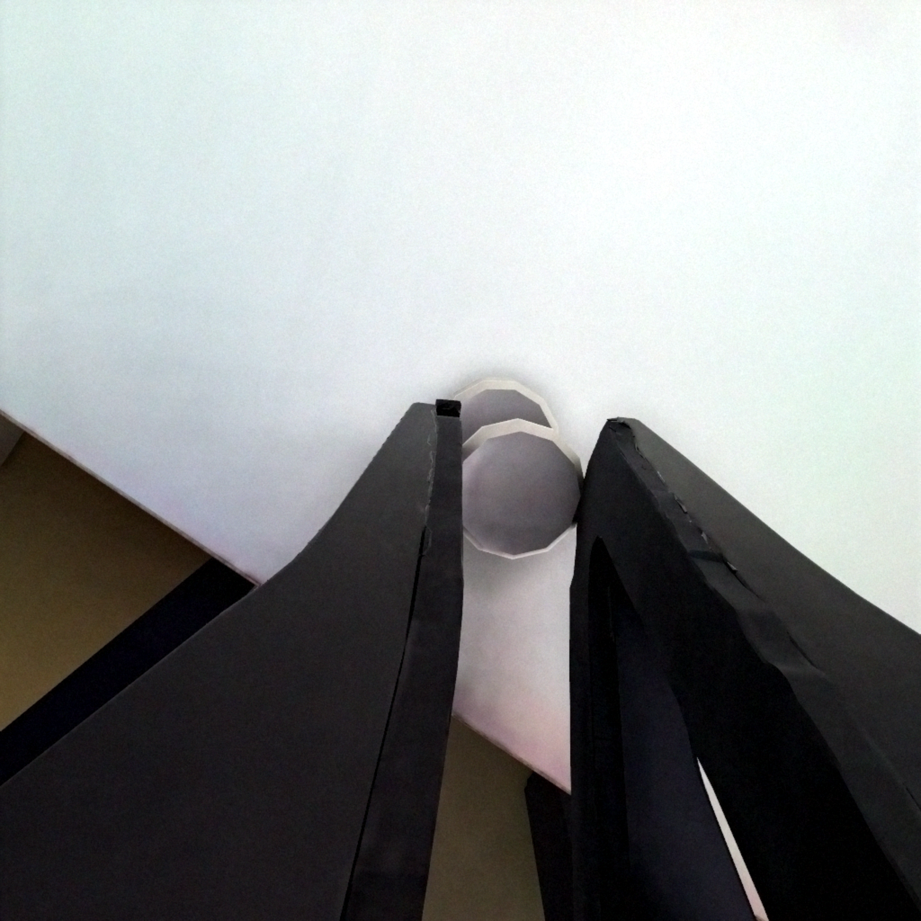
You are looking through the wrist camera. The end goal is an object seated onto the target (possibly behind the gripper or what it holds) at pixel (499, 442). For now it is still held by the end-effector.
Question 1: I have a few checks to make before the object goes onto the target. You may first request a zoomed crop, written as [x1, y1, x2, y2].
[380, 360, 650, 630]
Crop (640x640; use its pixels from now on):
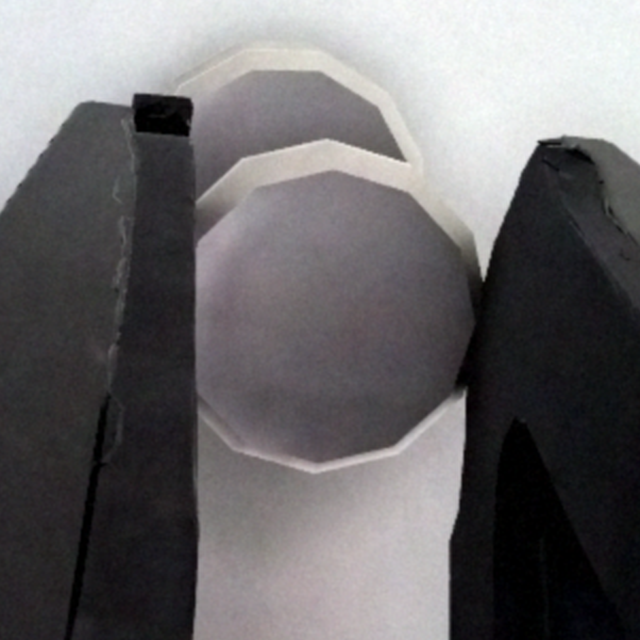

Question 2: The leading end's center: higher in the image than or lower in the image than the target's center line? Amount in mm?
Lower, 4.0 mm

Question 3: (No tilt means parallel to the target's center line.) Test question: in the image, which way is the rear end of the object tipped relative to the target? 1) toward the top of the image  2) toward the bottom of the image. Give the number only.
2

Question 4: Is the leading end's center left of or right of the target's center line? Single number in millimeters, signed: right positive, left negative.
1.2
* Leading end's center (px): (316,298)
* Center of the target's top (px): (282,197)
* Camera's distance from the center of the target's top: 9.4 cm
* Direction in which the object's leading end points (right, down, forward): [-0.03, -0.18, 0.98]

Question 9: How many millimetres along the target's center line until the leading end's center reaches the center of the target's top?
Hard to tell from nearly end-on: probably 3 to 14 mm. A side view would help.
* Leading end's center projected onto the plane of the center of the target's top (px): (303,268)
